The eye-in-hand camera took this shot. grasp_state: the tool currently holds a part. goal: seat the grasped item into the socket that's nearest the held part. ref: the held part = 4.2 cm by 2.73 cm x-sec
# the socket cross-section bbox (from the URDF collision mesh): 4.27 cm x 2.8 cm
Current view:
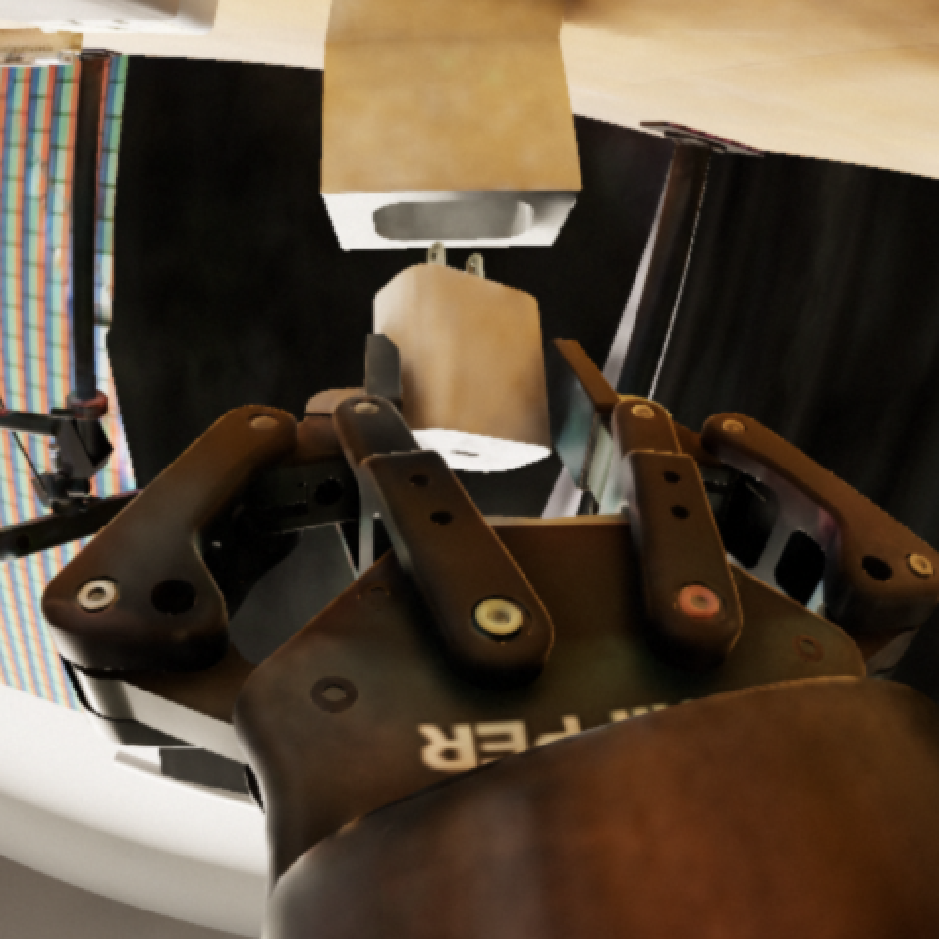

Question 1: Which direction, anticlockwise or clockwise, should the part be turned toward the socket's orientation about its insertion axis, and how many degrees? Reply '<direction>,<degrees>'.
anticlockwise,33
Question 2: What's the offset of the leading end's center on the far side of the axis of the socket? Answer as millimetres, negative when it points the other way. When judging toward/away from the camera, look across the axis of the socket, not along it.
6
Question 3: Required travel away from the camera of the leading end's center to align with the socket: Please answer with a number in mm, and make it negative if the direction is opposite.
-6
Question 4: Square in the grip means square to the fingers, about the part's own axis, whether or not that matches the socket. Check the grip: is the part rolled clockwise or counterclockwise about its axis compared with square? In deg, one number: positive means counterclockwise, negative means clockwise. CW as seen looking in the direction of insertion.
-26
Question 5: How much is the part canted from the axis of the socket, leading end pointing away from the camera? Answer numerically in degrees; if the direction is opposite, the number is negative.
14
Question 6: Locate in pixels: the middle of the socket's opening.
(453, 221)
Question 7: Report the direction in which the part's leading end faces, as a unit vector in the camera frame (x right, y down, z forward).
[0.01, -0.93, 0.38]
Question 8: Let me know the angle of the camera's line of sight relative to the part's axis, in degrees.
57
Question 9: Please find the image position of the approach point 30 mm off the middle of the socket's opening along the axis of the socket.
(457, 330)
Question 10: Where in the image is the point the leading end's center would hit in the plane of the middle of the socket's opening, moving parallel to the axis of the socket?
(453, 230)
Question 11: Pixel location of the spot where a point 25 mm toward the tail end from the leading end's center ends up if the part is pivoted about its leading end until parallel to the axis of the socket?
(458, 338)
